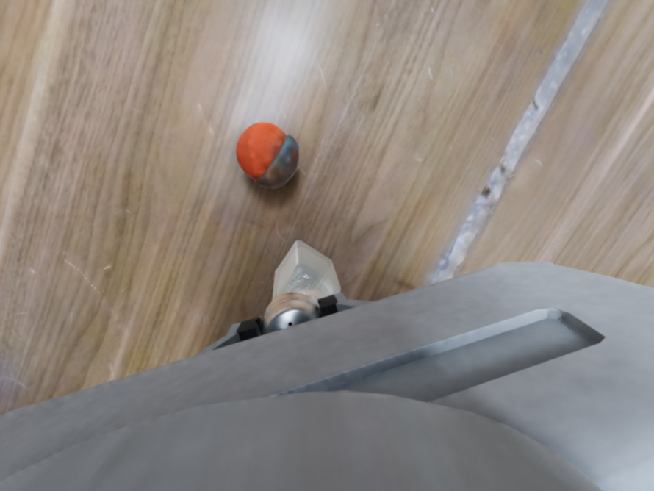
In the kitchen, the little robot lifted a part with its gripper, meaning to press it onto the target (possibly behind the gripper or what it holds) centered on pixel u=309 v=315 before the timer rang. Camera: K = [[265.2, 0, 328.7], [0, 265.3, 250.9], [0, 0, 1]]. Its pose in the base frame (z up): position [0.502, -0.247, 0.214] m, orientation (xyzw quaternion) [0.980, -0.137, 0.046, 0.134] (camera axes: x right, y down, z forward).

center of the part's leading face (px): (293, 320)
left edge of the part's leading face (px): (263, 322)
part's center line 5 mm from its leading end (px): (293, 323)
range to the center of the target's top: 16.1 cm
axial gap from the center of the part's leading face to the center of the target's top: 5 mm
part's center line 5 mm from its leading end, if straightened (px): (293, 324)
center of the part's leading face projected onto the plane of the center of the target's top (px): (293, 316)

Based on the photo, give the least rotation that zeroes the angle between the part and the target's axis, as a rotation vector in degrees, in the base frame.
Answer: [7, -3, 0]

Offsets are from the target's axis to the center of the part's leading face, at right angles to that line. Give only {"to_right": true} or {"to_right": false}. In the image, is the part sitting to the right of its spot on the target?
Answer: {"to_right": false}

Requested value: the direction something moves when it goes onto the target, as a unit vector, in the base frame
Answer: [0.00, 0.00, -1.00]

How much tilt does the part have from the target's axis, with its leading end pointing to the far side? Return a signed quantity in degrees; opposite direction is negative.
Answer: 7

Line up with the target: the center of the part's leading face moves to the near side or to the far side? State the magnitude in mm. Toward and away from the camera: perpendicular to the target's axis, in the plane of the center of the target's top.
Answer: 1 mm to the far side

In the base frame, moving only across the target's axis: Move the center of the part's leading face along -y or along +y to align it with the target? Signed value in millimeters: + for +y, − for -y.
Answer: -3

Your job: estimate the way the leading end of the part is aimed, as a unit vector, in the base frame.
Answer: [-0.04, -0.12, -0.99]

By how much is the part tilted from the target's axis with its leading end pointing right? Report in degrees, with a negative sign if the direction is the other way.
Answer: -1
